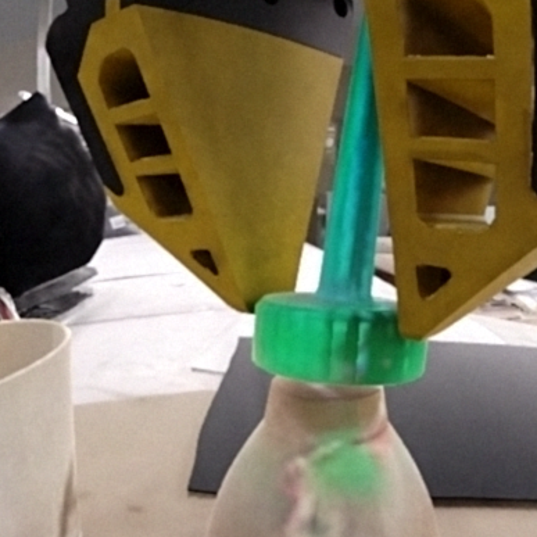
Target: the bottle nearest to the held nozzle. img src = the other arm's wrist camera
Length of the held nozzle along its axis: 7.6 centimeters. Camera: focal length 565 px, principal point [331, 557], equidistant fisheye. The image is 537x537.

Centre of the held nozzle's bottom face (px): [338, 365]
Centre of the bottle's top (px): [327, 381]
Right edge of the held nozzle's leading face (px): [422, 372]
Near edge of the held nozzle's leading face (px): [338, 387]
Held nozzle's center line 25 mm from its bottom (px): [348, 233]
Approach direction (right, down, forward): [-0.04, 0.79, 0.61]
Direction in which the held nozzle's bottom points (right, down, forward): [-0.07, 0.84, 0.53]
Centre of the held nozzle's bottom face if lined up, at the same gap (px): [328, 343]
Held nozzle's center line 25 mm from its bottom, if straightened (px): [344, 233]
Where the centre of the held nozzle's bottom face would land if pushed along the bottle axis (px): [336, 407]
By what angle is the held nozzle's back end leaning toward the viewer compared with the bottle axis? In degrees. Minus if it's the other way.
-5
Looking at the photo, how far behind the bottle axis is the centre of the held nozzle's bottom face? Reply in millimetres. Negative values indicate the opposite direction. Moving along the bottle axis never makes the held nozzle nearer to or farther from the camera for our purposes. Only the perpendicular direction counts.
-14.7
